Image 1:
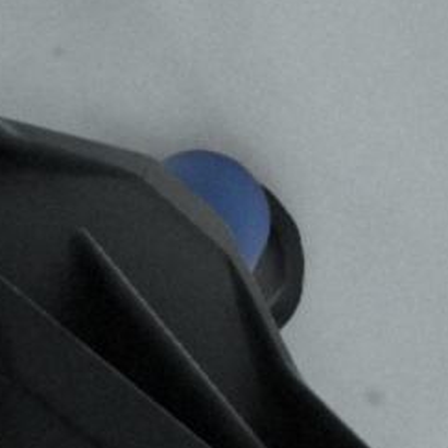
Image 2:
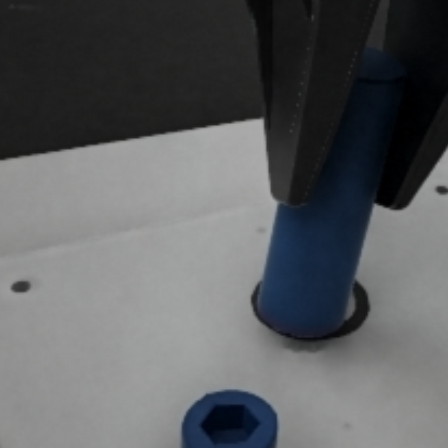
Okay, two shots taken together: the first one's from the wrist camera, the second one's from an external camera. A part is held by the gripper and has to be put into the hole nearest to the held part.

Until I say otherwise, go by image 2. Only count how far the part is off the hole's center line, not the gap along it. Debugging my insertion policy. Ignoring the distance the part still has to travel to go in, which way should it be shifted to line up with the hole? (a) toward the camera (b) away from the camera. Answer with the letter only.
b

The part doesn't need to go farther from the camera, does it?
Yes, it does.

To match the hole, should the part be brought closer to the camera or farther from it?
Farther

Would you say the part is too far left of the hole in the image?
Yes

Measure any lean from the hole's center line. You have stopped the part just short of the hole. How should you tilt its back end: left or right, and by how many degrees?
Left, 6.2°

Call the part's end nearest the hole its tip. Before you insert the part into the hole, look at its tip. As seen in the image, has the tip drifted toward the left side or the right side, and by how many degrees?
The left side, 6.2 degrees

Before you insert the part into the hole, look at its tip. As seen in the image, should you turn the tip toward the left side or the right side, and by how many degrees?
The right side, 6.2 degrees

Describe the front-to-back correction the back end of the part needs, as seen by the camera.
Leaning toward the camera

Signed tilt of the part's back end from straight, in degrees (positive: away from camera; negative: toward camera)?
+4.8°
